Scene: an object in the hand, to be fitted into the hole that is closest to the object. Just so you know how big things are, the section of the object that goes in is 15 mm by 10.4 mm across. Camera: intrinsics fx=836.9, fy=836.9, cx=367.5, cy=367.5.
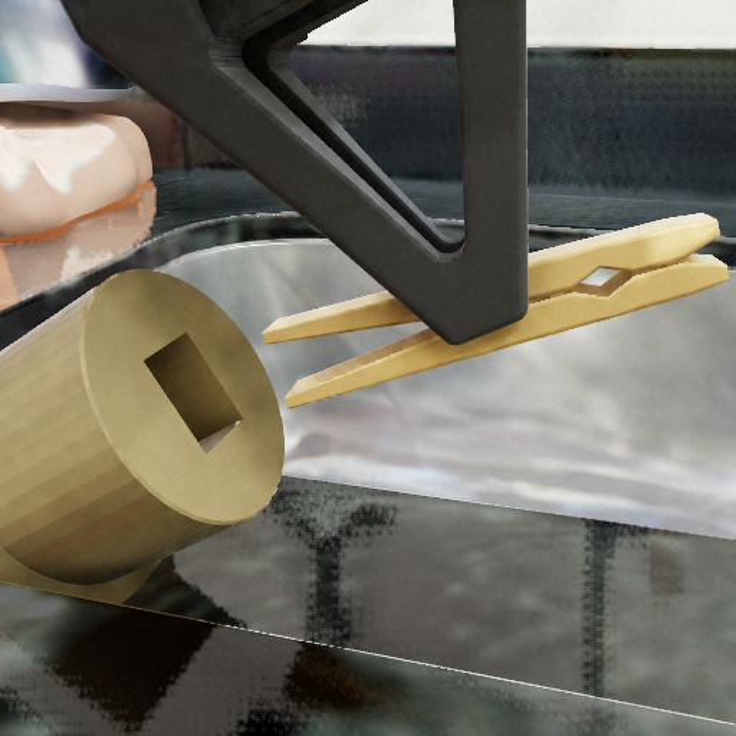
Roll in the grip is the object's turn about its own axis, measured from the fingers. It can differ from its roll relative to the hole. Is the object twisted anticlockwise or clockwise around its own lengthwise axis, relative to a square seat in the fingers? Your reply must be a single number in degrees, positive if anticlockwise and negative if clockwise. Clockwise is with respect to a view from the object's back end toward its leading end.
-3

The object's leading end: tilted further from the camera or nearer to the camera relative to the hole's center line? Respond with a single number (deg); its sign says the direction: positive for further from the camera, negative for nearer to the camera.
-11

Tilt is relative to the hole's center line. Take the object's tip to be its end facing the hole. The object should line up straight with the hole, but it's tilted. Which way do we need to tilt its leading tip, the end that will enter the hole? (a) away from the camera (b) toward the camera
a

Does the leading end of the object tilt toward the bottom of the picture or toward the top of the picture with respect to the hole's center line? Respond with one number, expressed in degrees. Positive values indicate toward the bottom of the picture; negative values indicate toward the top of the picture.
-13

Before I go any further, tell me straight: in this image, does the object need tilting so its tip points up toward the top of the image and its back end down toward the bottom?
No

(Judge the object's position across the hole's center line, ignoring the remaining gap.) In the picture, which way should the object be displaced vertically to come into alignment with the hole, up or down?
Up

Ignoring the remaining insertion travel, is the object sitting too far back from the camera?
Yes.
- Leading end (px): [282, 363]
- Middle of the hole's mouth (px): [195, 391]
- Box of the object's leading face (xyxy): [261, 319, 301, 409]
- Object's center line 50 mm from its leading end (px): [546, 292]
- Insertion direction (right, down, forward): [-0.80, 0.41, 0.43]
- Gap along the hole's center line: 18.6 mm
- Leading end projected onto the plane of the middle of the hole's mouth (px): [210, 402]
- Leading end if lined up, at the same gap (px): [267, 350]
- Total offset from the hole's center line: 4.1 mm
